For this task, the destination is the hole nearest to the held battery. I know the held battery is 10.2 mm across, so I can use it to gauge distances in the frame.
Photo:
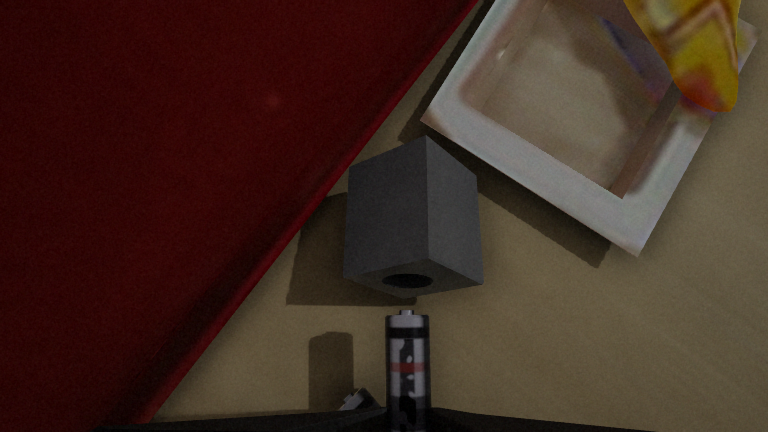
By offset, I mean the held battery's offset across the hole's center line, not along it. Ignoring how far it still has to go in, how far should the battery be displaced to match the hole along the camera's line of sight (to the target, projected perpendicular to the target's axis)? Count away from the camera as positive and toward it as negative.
+3.4 mm

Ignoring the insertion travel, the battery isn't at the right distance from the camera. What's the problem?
It's too close to the camera.

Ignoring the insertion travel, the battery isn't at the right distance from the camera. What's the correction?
Move it farther from the camera.

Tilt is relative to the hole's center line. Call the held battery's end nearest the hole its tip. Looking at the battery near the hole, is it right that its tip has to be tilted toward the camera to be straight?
No
